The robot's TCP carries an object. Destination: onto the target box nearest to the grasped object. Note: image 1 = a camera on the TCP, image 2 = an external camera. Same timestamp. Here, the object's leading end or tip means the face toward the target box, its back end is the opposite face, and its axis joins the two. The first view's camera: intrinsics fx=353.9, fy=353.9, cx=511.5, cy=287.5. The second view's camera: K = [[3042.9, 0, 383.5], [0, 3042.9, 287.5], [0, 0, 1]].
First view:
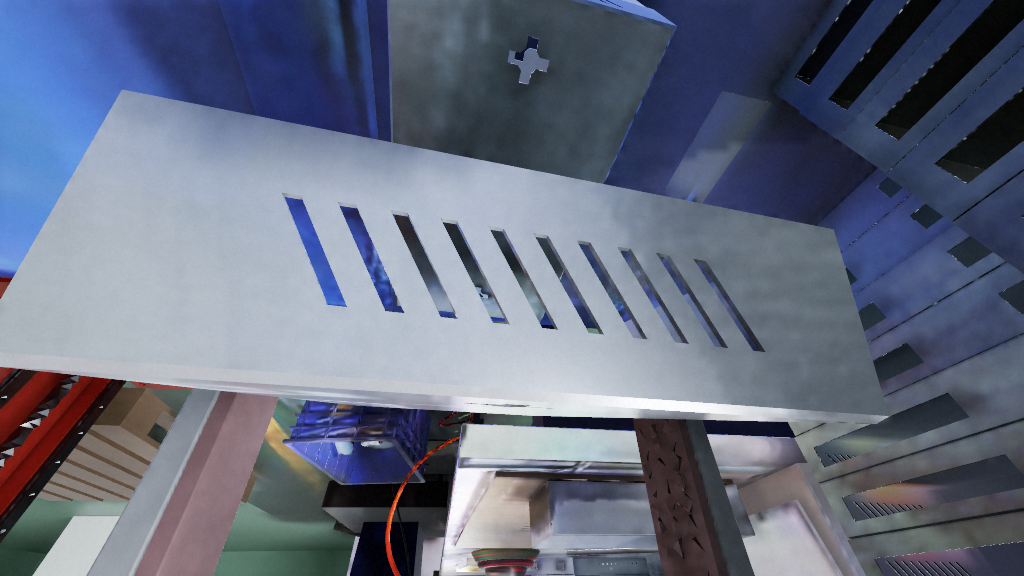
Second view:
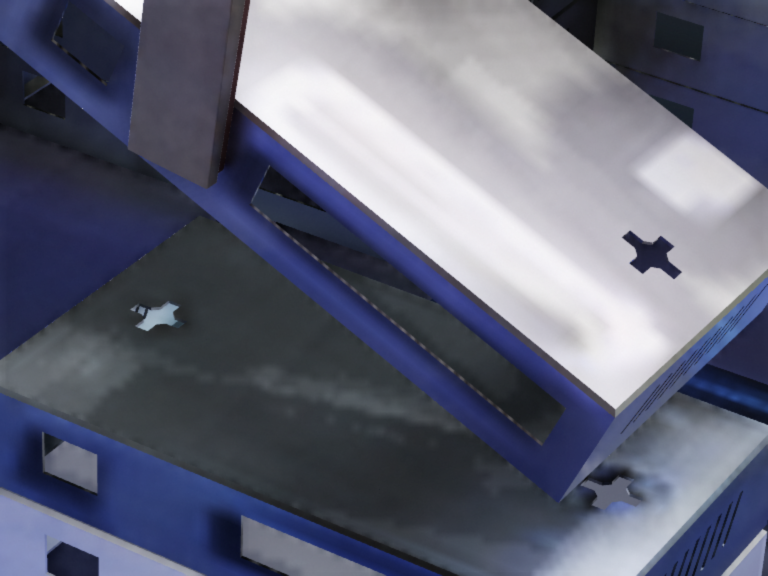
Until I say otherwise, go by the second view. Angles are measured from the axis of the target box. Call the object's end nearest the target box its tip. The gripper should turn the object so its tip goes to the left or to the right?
So the tip goes to the right.
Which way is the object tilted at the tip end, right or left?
Left
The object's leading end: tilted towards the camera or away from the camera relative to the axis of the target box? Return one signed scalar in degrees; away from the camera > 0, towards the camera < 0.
+11
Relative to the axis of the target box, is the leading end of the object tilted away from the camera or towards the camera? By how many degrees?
Away, 11°
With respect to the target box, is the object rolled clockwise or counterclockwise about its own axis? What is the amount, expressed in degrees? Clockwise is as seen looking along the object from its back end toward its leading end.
Clockwise, 1°
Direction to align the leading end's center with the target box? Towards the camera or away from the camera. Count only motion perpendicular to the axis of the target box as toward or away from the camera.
Away
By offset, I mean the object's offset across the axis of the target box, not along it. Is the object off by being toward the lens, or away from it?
Toward the lens, 6 mm.
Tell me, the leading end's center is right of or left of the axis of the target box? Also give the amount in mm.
Left, 3 mm
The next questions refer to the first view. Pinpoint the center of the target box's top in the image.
(493, 209)
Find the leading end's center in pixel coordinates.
(471, 322)
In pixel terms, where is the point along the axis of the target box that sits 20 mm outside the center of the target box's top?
(493, 236)
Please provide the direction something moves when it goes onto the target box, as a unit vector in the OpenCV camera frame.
[-0.02, -0.74, 0.68]
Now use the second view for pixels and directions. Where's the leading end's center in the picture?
(374, 166)
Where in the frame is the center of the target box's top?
(374, 402)
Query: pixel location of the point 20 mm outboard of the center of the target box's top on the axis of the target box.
(378, 329)
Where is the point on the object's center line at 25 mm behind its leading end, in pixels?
(418, 85)
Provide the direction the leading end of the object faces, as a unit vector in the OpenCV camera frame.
[-0.37, 0.66, 0.65]
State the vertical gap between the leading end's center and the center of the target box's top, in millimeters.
66 mm
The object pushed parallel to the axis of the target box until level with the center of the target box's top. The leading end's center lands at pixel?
(363, 416)
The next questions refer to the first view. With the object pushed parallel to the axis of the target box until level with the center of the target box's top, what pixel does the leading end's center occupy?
(479, 208)
